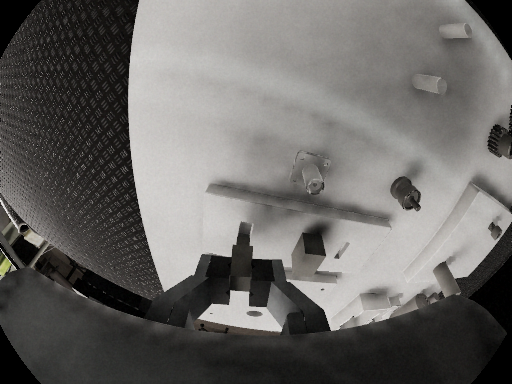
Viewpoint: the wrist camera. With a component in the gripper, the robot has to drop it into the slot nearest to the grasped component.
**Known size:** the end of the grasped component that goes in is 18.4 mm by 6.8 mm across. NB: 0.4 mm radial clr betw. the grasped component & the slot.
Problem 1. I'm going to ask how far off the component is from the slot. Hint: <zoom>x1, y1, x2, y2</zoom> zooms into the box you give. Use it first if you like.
<zoom>180, 190, 300, 310</zoom>
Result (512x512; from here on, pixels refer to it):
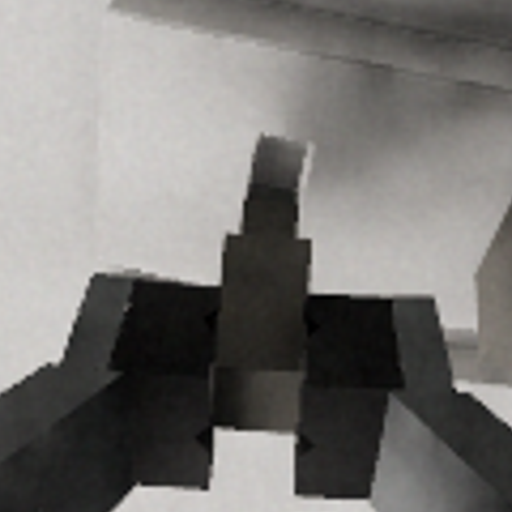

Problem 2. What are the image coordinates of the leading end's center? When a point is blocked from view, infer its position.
(267, 261)

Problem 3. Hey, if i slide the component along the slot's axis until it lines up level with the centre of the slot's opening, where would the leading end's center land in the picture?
(277, 199)

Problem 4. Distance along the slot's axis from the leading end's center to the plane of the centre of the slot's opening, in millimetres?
11.3 mm

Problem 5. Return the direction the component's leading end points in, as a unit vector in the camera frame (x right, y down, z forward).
[-0.01, -0.33, 0.94]

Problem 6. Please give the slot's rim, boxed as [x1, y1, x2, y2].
[239, 133, 315, 240]

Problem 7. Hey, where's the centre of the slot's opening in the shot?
(275, 190)

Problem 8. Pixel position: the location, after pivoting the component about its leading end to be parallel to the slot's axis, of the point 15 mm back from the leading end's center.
(251, 356)

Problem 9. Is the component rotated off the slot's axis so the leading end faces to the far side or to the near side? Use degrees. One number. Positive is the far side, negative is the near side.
14

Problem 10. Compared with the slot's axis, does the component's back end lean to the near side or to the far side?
Near side

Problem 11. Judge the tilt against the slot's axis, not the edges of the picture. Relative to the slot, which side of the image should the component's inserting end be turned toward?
Right

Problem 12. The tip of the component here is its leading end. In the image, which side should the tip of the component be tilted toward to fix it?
Right

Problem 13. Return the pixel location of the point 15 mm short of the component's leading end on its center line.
(261, 337)

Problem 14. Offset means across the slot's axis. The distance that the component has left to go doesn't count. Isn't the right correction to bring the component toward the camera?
Yes

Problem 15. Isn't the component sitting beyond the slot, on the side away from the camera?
Yes

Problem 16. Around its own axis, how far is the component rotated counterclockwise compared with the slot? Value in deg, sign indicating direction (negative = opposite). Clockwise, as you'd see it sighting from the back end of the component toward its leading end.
6
